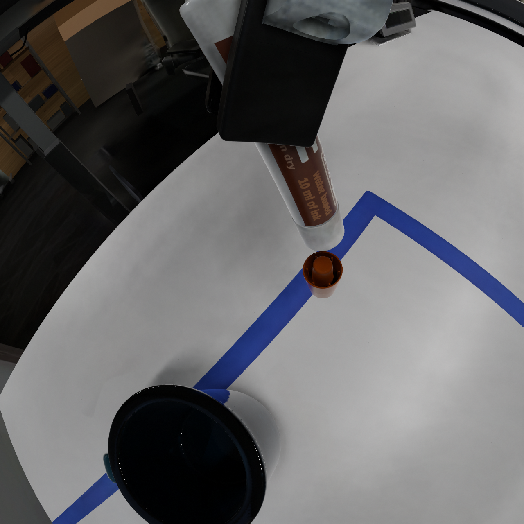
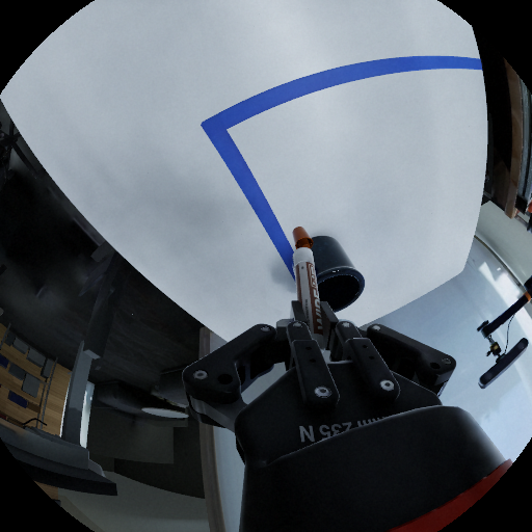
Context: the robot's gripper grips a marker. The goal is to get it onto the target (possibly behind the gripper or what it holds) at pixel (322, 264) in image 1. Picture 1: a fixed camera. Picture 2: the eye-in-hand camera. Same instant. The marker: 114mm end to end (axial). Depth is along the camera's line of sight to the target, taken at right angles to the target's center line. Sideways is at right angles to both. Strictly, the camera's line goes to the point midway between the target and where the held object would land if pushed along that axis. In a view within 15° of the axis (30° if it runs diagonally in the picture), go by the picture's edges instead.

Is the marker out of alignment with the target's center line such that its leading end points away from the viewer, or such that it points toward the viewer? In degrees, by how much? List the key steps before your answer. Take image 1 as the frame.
If it were straight, the marker would be seen about 31° from end-on
It's seen about 36° from end-on
Its back end leans 36 - 31 = 5° away from the viewer, so its leading end points toward the viewer
Answer: 5° toward
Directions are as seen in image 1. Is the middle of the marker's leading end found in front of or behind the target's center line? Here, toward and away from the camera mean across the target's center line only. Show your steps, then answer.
Image 1: leading end at [323, 232], target at [322, 264]
Image 2: leading end at [302, 253], target at [305, 248]
Let g be the gap along the axis, d the offset away from image 1's camera, and s the offset to the right in image 1
s ≈ 0.4 mm
In image 1 it looks 12.8 mm out along the axis: 0.4 g + 0.91 d = 12.8
In image 2 it looks 3.8 mm out along the axis: 0.66 g - 0.59 d - 0.46 s = 3.8
Solving: g = 13.4 mm, d = 8.2 mm
Answer: behind
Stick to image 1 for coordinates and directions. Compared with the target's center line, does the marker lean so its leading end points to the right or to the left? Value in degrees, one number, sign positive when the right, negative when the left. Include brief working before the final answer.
Leading end at [323, 232]
50 mm back along its center line: [284, 132]
If it were straight, that would be at [318, 135]
The difference has a component of 34.5 px to the left
At about 3.75 px/mm, that's 34.5 / 3.75 = 9.2 mm
Its back end leans asin(9.2 / 50) = 11° that way, so its leading end points to the right
Answer: 11
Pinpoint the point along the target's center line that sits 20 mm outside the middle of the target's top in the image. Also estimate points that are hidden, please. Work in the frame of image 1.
[322, 242]
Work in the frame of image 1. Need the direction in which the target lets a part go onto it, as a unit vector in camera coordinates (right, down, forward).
[0.21, 0.41, 0.89]
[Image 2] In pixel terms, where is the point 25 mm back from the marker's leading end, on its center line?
[305, 275]
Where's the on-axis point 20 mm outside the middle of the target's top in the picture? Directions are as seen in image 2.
[311, 261]
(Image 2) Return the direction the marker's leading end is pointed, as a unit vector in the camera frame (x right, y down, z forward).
[0.02, -0.77, 0.64]
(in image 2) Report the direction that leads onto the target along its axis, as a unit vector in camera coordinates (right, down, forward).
[-0.13, -0.67, 0.73]
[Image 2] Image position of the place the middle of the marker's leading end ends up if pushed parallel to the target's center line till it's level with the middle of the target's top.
[299, 245]
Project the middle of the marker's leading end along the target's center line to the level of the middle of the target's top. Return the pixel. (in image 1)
[323, 247]
